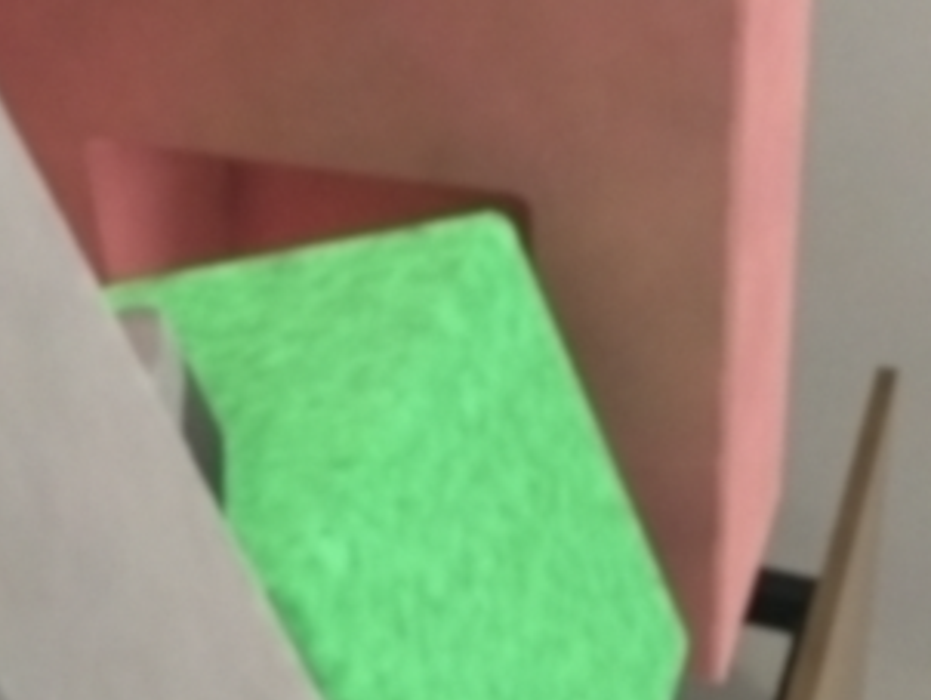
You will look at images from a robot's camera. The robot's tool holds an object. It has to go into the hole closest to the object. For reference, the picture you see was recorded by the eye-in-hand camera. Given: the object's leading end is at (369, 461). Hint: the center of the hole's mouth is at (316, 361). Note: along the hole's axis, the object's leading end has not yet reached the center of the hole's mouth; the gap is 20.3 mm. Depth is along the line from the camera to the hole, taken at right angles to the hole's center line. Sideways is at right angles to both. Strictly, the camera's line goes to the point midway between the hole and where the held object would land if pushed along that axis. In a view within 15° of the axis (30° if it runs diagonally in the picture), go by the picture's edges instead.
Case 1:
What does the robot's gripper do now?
Turn the object 19° clockwise, as seen from its rear end. Move the object 11.6 mm to the left and 11.4 mm away from the viewer. Then guide it straight in.
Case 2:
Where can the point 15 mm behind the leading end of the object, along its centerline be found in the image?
(320, 550)
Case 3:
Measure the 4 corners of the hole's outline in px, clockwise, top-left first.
(81, 136), (531, 195), (544, 581), (151, 490)
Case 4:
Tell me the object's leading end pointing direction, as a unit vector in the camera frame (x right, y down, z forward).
[0.40, -0.52, 0.75]
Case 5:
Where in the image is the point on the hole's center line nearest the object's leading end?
(247, 461)
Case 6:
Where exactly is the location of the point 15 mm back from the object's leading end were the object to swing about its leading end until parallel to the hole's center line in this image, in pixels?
(316, 549)
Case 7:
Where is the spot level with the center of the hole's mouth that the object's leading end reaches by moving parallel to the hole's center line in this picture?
(432, 357)
